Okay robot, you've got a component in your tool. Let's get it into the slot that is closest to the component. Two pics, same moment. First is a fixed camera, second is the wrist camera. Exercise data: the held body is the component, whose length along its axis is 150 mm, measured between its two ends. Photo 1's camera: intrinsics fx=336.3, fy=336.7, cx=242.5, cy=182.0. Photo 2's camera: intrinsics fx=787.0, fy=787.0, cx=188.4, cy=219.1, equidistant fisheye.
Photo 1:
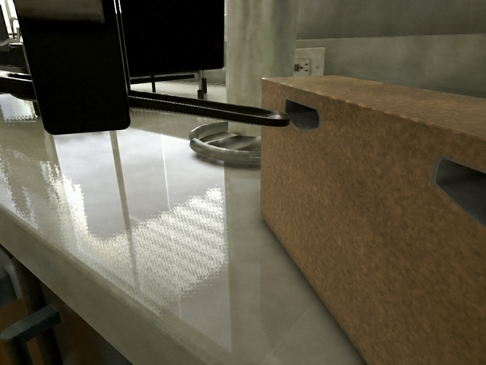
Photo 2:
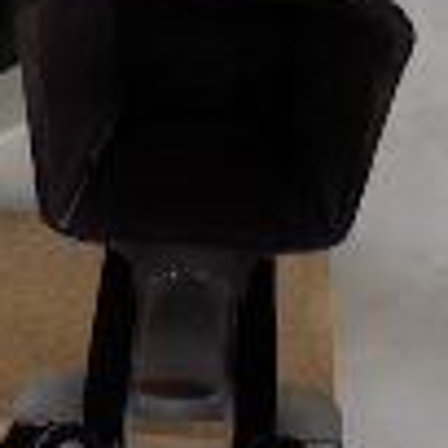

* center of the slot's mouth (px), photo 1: (300, 116)
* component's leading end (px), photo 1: (287, 118)
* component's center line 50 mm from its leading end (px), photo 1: (141, 107)
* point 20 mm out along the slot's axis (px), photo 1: (247, 120)
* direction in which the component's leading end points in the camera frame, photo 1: [0.95, 0.01, 0.30]
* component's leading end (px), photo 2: (171, 395)
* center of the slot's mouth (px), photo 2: (174, 404)
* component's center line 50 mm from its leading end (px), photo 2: (177, 325)
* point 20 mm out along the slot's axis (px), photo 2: (177, 371)
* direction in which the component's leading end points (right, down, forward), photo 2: [-0.04, 0.50, 0.87]
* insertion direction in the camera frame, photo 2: [-0.05, 0.61, 0.79]
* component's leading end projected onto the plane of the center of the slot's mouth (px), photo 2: (171, 403)
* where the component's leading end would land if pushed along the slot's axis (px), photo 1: (301, 117)

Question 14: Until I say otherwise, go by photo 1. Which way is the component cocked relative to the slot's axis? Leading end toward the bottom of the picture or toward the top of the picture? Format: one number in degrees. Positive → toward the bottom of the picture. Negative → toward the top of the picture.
8

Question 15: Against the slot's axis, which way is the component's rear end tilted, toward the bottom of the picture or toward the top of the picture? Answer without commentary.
up

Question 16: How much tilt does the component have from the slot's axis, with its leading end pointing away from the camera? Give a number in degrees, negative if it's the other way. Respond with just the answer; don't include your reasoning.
2

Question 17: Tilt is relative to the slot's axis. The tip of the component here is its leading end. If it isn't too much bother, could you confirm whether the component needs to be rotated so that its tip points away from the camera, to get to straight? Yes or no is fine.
No
